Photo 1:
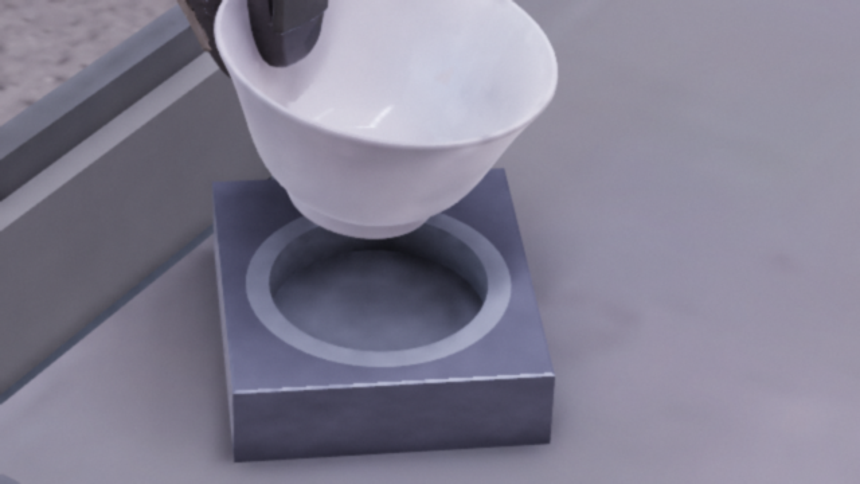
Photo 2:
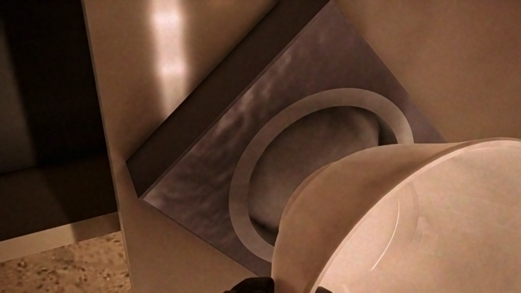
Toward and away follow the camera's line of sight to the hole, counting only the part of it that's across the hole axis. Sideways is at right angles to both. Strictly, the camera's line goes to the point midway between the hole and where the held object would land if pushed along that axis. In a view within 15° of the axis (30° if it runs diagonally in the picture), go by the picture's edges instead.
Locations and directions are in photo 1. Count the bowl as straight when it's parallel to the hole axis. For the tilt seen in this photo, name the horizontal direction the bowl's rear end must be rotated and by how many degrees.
Left, 8°
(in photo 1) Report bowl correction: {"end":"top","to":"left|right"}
{"end":"top","to":"left"}
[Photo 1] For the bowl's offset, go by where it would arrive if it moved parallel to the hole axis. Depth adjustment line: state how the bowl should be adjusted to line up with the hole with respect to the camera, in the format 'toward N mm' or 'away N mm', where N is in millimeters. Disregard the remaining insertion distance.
toward 12 mm
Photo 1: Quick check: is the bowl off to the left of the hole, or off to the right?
It's off to the left.
